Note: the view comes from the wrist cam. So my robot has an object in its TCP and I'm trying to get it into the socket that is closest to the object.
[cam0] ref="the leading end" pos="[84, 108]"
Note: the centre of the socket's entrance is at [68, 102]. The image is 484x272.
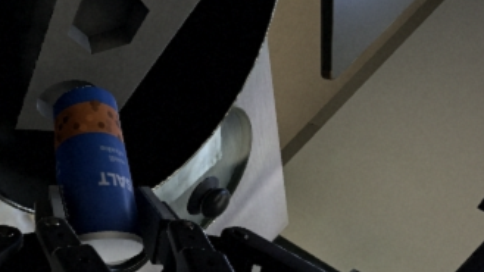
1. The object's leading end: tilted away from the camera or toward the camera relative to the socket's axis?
away

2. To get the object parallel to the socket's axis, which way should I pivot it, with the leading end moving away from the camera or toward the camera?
toward

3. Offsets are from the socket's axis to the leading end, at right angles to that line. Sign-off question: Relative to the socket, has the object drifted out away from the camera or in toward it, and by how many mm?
In toward the camera, 18 mm

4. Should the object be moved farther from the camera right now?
Yes

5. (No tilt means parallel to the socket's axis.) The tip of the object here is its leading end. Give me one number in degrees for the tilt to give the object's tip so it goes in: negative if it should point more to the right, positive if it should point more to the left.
+4°
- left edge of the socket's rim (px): [37, 109]
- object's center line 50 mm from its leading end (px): [92, 179]
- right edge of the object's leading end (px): [115, 102]
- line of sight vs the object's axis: 49°
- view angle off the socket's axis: 52°
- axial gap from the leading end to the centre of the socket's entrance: 22 mm
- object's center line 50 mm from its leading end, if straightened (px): [100, 181]
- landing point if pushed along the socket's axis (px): [78, 81]
